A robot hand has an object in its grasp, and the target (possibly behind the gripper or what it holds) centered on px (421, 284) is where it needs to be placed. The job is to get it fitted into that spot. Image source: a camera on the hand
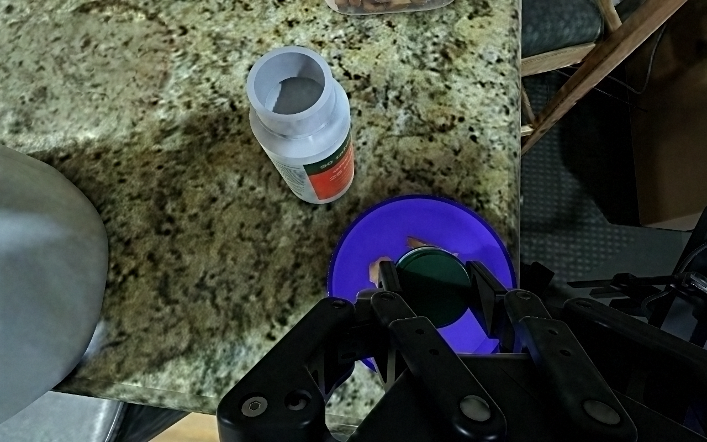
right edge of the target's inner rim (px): (512,284)
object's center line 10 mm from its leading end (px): (431,288)
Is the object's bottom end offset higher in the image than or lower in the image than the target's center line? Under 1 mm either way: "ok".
ok
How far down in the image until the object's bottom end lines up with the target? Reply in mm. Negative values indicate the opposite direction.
-0.4
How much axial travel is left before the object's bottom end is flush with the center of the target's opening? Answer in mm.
Unclear when looking along the axis: roughly 20 to 41 mm. A look from the side would settle it.
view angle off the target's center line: 10 deg
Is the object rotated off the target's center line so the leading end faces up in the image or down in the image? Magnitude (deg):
up, 17 deg
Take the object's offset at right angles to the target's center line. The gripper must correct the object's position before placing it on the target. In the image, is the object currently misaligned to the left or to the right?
To the left
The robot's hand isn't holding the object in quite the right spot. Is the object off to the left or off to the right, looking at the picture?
It's off to the left.
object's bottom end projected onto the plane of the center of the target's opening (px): (418,284)
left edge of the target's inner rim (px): (331,284)
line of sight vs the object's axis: 19 deg
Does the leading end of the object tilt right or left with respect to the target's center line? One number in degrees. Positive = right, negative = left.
-1
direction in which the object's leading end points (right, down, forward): [0.02, -0.07, 1.00]
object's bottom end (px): (427,283)
